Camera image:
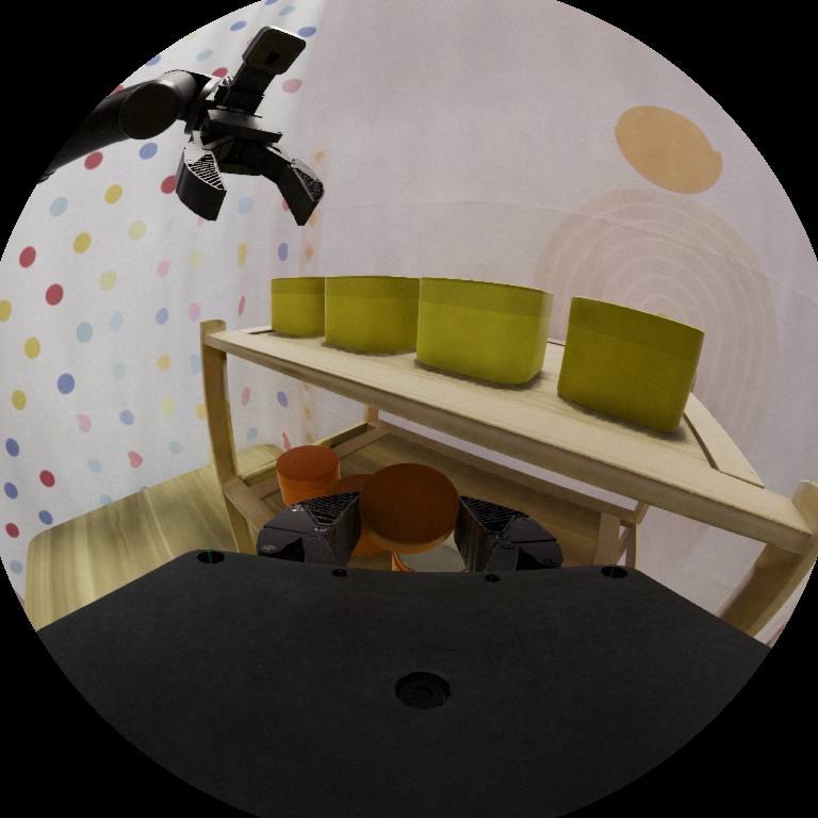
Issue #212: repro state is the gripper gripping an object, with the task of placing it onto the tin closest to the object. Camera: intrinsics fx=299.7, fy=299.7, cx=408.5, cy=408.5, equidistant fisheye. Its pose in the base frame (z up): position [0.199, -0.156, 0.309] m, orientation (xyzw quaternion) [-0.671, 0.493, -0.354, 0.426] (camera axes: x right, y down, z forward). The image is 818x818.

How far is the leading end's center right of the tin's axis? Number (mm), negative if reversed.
-18

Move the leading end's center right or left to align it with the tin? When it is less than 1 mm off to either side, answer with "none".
right

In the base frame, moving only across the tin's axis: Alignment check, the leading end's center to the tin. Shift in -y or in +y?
-y

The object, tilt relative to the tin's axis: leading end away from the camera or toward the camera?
away

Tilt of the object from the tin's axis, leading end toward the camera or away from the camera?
away

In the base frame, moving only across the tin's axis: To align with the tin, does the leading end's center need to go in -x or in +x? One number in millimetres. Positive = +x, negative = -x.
4

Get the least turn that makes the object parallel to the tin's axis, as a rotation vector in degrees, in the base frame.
[-3, 14, 0]

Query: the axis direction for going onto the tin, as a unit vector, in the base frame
[0.00, 0.00, -1.00]

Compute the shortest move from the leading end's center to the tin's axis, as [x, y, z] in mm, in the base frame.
[4.2, -17.4, 0.0]
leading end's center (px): (408, 511)
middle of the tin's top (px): (436, 543)
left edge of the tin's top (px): (394, 538)
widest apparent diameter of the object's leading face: 96 px
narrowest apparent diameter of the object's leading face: 79 px
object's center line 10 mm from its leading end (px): (409, 500)
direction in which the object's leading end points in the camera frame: [-0.03, 0.79, 0.61]
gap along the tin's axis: 26 mm
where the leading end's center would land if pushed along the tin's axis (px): (406, 542)
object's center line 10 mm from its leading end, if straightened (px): (409, 497)
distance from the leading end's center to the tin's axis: 18 mm
